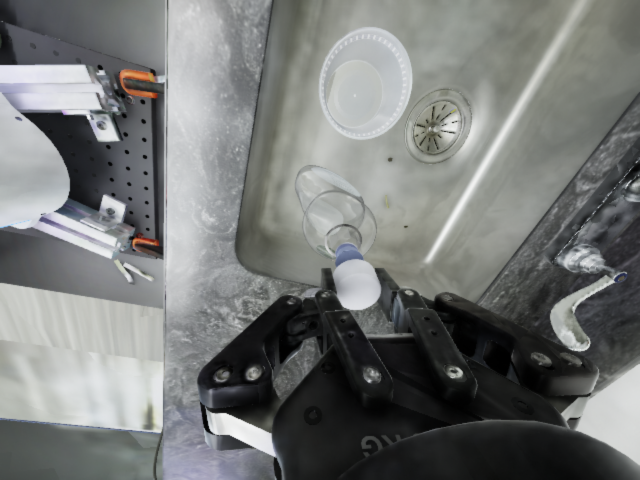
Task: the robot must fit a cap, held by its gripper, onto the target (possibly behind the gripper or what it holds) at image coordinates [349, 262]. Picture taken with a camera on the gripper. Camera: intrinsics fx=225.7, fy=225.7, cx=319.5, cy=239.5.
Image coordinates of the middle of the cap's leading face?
(353, 277)
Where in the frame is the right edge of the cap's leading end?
(374, 271)
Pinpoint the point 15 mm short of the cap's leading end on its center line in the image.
(357, 290)
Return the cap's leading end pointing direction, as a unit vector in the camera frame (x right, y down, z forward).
[-0.05, -0.46, 0.89]
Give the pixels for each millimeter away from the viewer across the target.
1.2
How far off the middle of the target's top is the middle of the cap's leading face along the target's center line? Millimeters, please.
2 mm
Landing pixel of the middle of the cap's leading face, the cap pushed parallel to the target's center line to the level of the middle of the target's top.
(353, 276)
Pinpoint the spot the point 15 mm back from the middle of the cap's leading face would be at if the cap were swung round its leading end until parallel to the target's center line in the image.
(357, 290)
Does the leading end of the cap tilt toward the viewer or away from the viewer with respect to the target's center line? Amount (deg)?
Toward, 0.7°
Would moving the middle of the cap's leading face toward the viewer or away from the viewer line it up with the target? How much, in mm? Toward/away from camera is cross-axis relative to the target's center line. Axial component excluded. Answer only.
Toward, 12 mm
